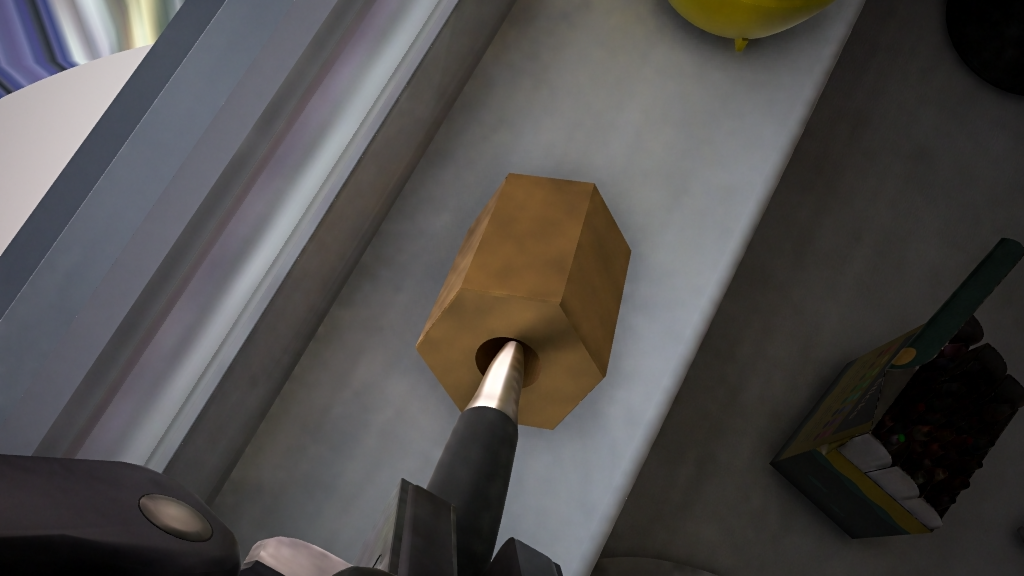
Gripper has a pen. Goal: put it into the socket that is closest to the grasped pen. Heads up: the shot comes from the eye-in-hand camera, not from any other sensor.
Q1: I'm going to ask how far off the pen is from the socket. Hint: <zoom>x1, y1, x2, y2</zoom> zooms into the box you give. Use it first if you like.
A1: <zoom>370, 250, 610, 490</zoom>
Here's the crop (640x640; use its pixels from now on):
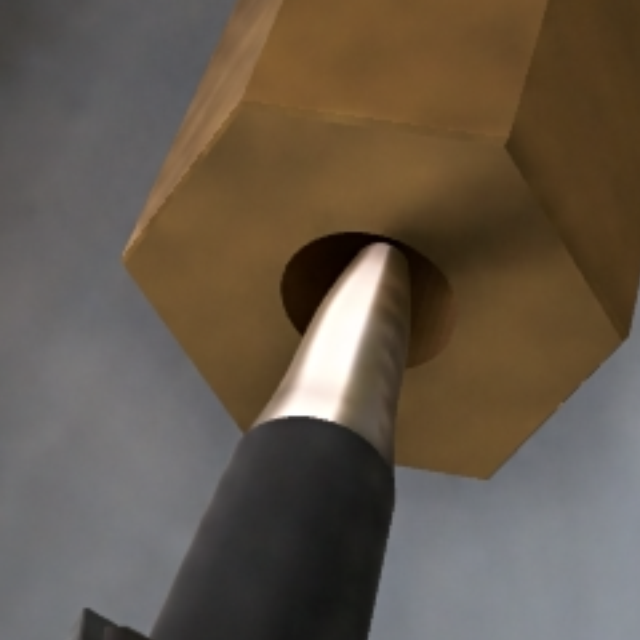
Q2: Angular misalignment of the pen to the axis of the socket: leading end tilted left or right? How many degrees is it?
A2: 0 degrees
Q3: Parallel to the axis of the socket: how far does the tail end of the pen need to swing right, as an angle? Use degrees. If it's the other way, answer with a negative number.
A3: 0
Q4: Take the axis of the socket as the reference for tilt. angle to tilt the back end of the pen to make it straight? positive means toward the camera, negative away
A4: -7°
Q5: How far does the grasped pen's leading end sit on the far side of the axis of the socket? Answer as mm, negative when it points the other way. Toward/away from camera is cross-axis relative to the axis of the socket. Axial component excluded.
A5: -5
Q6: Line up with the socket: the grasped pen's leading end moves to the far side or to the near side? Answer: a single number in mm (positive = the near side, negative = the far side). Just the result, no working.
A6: -5
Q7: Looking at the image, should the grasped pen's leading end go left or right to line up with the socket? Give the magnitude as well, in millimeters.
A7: 0 mm
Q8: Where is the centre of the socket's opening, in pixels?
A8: [369, 302]
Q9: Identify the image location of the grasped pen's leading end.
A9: [383, 263]
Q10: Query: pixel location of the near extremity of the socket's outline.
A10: [390, 237]
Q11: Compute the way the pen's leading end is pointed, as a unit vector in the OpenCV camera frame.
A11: [0.18, -0.50, 0.85]
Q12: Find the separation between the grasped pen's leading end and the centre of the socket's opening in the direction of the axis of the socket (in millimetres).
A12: 1 mm
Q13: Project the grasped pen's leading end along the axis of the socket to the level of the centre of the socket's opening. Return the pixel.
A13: [386, 251]
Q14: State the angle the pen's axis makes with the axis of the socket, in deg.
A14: 7 degrees
